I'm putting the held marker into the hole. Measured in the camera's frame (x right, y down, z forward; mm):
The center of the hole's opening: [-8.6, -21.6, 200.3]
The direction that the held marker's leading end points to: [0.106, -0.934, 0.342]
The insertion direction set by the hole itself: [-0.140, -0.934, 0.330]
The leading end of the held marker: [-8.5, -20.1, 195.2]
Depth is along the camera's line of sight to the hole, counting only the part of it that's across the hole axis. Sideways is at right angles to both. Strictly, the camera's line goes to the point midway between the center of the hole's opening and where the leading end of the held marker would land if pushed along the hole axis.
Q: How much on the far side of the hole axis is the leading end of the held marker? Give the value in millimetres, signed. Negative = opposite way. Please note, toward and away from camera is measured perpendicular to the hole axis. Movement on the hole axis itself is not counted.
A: -4
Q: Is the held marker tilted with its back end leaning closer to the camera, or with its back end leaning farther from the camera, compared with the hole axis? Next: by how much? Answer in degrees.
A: Closer, 0.9 deg
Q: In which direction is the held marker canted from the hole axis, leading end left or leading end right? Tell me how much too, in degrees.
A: Right, 14.1 deg
